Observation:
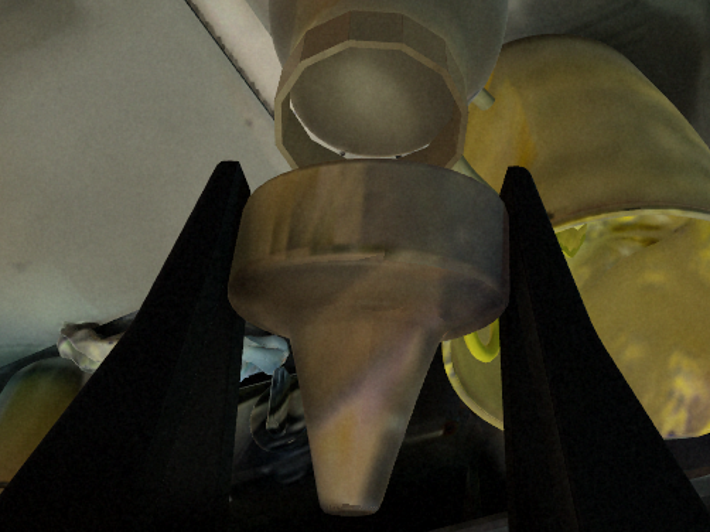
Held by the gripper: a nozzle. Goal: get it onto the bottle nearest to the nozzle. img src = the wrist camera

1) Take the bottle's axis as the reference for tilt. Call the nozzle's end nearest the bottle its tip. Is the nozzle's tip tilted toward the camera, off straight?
Yes.
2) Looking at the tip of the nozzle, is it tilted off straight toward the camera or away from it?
Toward
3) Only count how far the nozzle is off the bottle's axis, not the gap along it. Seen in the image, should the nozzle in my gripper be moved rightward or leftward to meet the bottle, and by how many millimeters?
Leftward, 1.5 mm
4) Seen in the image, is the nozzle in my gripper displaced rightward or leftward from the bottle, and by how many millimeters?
Rightward, 1.5 mm
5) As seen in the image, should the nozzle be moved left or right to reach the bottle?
Left
